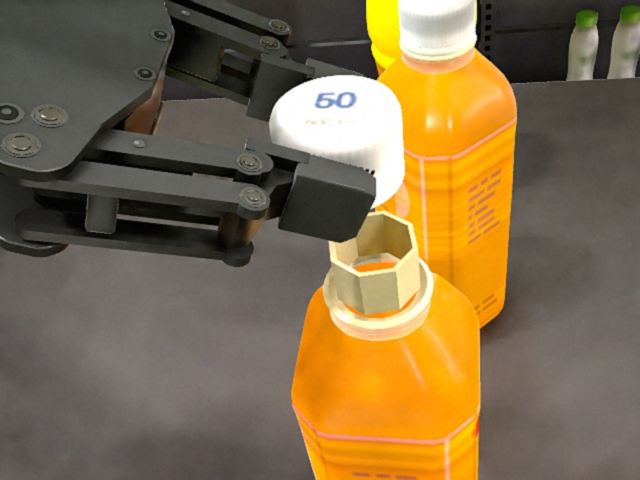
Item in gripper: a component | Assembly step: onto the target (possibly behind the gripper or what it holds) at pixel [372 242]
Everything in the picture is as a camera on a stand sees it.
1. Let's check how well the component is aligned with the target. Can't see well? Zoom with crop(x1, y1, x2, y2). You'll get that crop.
crop(180, 70, 480, 370)
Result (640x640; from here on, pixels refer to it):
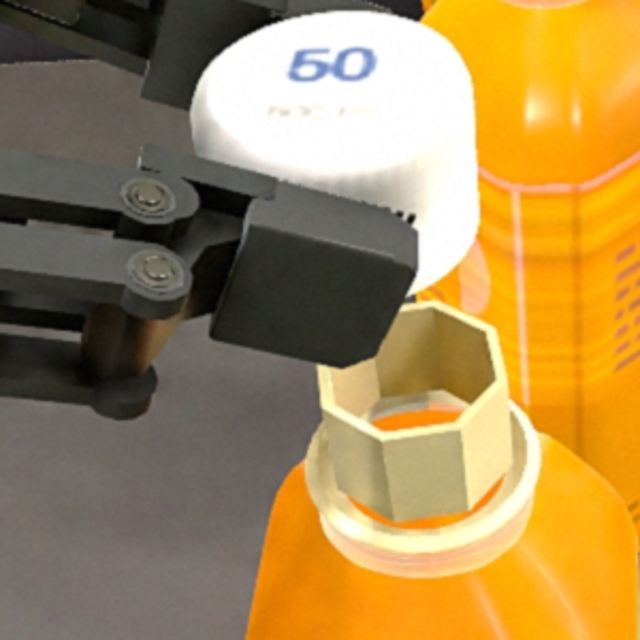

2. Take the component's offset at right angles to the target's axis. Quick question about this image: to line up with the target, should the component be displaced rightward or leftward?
It should be displaced rightward.

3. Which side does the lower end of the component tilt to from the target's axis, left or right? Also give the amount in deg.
left, 1°

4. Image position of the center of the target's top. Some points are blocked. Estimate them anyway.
[410, 367]

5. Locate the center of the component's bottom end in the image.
[345, 222]

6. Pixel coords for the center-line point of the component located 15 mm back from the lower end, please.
[333, 121]

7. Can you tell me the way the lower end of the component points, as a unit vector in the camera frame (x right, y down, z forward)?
[0.12, 0.71, 0.70]

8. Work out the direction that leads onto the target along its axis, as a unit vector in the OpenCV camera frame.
[0.14, 0.70, 0.70]

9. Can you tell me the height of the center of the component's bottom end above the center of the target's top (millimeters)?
26.2 mm

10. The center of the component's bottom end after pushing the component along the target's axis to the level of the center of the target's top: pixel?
[369, 371]

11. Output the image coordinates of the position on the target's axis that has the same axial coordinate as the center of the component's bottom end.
[390, 217]
